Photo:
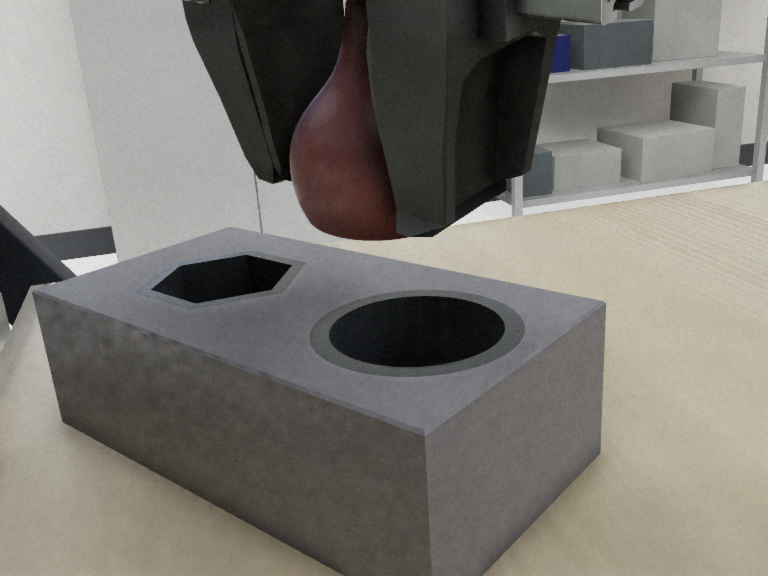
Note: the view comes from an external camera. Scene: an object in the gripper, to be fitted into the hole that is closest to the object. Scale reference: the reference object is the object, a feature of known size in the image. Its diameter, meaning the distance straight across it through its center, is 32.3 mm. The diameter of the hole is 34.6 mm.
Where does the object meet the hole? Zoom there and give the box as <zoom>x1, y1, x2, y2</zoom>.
<zoom>160, 60, 590, 490</zoom>
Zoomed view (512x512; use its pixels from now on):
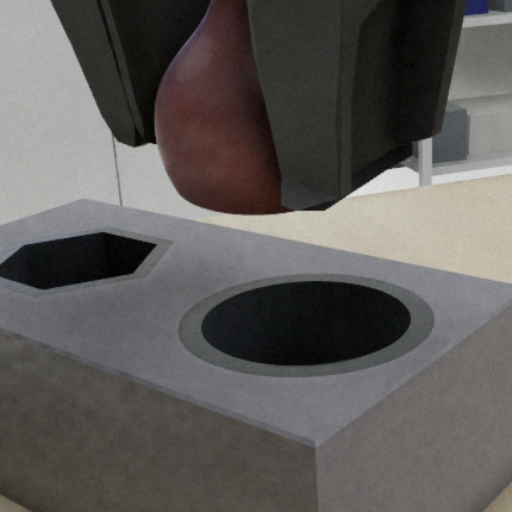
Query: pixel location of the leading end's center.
(261, 177)
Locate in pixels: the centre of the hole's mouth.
(305, 319)
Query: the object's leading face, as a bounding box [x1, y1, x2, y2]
[171, 144, 352, 217]
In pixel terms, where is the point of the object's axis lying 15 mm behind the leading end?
(257, 87)
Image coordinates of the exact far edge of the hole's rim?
(301, 281)
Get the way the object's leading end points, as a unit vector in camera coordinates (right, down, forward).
[0.04, 0.87, 0.49]
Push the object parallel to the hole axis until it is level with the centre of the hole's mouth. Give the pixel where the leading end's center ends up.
(270, 313)
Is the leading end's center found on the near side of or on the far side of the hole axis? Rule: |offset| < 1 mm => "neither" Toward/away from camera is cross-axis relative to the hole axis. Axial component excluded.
far side
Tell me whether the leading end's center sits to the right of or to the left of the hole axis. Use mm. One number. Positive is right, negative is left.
-5.8
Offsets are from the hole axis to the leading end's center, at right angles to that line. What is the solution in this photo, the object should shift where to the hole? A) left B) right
B
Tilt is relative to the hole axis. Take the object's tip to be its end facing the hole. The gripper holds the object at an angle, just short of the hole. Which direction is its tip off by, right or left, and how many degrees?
Left, 2 degrees
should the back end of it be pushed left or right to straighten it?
left
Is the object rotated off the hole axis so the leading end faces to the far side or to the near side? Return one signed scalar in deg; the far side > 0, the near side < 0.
9
